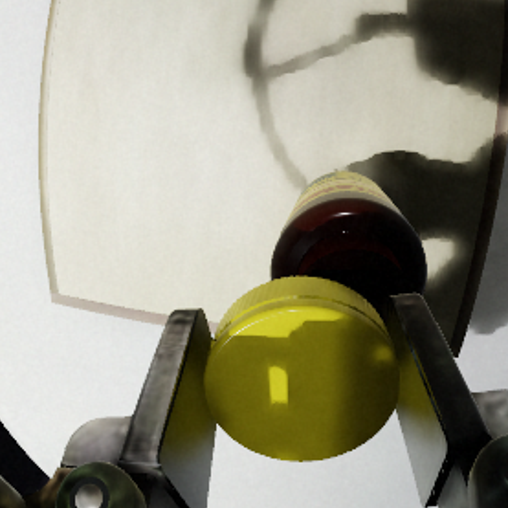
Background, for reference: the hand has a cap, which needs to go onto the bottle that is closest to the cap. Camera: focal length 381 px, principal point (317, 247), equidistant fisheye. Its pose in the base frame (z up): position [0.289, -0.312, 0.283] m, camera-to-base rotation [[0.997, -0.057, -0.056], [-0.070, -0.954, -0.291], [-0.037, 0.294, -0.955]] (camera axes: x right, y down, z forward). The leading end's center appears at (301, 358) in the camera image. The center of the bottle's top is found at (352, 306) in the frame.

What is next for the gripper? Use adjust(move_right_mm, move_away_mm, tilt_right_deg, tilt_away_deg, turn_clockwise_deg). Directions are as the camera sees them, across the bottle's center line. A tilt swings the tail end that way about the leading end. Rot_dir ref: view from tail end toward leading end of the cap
adjust(12.3, -3.9, -5, 1, 0)

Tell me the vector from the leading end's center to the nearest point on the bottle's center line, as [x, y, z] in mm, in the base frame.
[12.5, 3.0, 0.0]

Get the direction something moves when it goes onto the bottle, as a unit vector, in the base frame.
[0.00, 0.00, -1.00]

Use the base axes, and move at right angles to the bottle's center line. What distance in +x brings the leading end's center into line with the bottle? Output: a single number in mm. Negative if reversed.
13

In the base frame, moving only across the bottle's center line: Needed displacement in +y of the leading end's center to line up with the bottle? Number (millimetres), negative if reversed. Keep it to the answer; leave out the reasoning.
3

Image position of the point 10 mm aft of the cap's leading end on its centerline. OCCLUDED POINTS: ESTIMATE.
(302, 384)

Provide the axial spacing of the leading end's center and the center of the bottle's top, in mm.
20 mm

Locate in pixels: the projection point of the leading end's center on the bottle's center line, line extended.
(356, 344)

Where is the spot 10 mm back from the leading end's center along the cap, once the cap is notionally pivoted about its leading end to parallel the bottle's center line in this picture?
(297, 385)

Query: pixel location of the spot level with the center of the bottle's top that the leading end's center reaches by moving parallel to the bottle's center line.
(306, 318)
